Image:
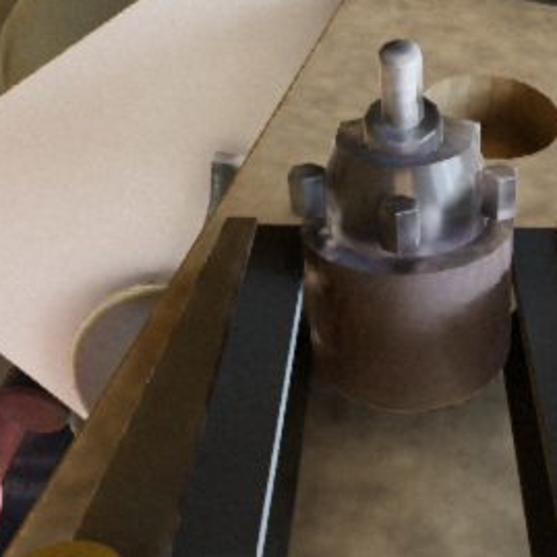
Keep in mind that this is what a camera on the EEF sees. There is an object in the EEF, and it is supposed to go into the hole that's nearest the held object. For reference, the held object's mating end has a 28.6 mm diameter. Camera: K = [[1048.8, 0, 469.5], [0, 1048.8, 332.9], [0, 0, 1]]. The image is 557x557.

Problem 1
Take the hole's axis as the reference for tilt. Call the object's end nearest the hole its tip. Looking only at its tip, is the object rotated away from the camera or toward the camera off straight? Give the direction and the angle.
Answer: Toward the camera, 12°

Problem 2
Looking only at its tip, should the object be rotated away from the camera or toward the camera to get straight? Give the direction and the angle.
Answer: Away from the camera, 12°

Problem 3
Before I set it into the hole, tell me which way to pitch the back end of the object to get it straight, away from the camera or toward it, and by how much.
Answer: Toward the camera by 12°

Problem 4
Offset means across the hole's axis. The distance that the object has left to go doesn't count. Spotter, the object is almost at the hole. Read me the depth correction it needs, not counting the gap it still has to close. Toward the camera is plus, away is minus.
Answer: -9 mm

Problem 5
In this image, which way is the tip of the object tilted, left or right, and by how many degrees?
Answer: Right, 5 degrees
